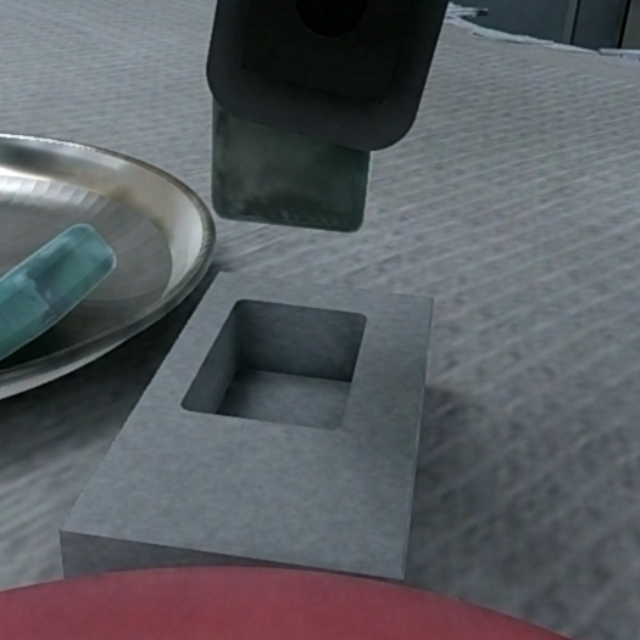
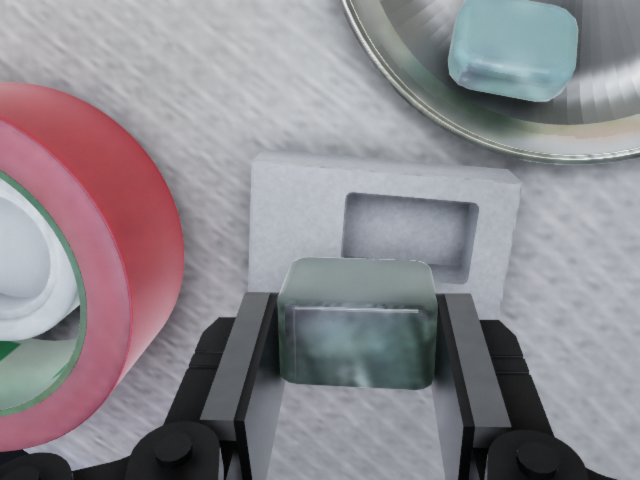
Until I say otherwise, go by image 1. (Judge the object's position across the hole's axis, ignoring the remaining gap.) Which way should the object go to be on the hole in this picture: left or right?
left
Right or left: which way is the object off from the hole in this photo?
It's off to the right.
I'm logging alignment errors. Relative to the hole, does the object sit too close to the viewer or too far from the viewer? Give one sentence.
It sits too close to the viewer.
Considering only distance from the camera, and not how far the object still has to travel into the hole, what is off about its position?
It is too close to the camera
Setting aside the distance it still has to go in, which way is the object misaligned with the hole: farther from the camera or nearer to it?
Nearer
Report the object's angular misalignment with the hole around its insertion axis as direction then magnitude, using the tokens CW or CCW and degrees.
CCW 4
